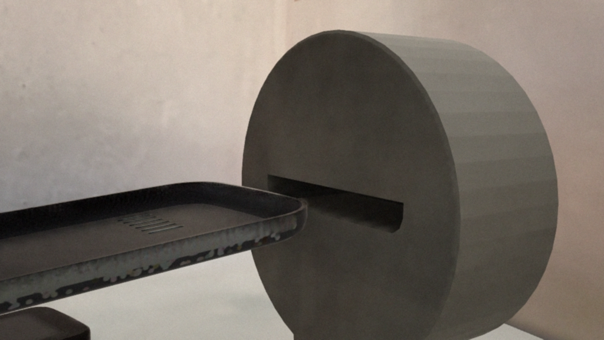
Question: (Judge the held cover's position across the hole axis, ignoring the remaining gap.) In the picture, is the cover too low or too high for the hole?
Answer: It's too high in the picture.
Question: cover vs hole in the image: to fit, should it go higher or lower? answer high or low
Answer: low
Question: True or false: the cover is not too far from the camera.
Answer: True
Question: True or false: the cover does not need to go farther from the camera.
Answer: False
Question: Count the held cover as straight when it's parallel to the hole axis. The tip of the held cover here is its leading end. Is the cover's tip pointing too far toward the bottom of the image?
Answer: No
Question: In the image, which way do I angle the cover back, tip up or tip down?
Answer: Tip down
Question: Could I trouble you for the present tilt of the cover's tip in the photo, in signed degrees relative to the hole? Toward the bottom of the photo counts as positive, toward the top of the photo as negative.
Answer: -5°
